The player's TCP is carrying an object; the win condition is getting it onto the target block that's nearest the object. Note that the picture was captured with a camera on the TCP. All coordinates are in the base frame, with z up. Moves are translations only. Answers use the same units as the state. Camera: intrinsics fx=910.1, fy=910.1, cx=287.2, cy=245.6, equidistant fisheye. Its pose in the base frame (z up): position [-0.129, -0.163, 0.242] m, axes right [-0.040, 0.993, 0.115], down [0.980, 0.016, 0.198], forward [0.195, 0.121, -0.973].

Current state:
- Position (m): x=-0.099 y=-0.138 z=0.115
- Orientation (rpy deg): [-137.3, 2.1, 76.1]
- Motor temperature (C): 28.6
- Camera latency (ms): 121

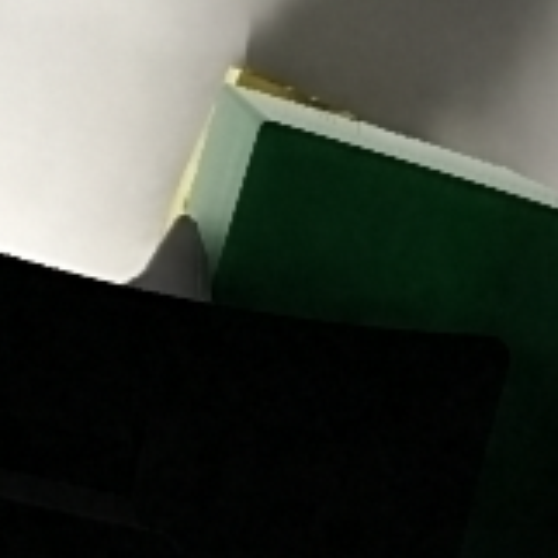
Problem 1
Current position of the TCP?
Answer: x=-0.099 y=-0.138 z=0.115
